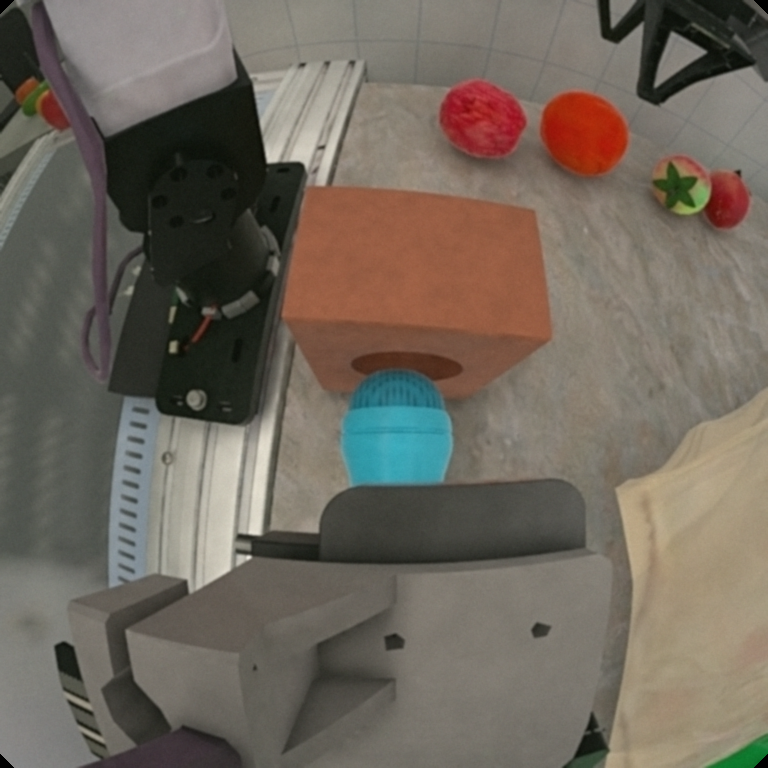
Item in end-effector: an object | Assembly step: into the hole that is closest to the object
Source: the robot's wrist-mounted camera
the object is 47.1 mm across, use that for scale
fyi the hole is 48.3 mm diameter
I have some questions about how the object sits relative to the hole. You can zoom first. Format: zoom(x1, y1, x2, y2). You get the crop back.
zoom(250, 290, 490, 530)
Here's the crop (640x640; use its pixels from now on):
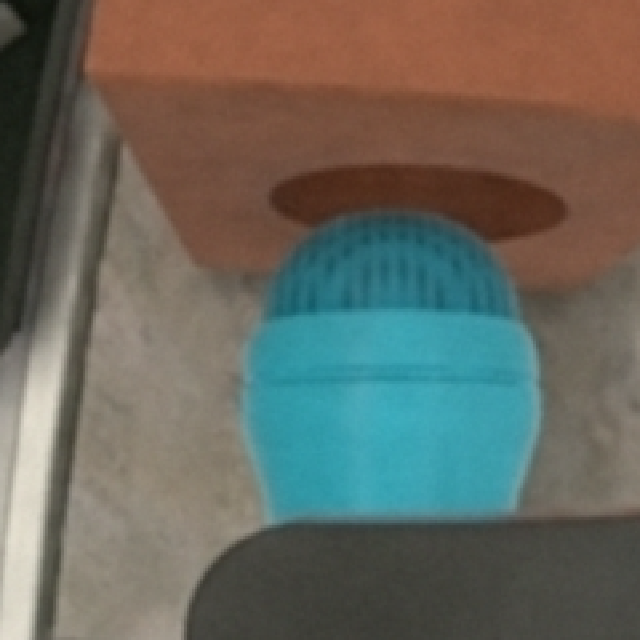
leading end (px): (390, 217)
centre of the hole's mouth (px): (418, 210)
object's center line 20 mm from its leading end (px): (390, 337)
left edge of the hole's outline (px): (268, 202)
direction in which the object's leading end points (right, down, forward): [0.00, -0.98, 0.22]
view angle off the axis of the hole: 75°
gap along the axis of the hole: 0.03 cm
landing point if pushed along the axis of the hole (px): (390, 215)

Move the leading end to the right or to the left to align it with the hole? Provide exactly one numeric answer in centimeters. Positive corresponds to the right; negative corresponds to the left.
0.44

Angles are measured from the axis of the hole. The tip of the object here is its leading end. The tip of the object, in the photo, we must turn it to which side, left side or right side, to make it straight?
right

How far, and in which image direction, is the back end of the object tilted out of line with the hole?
3° to the right
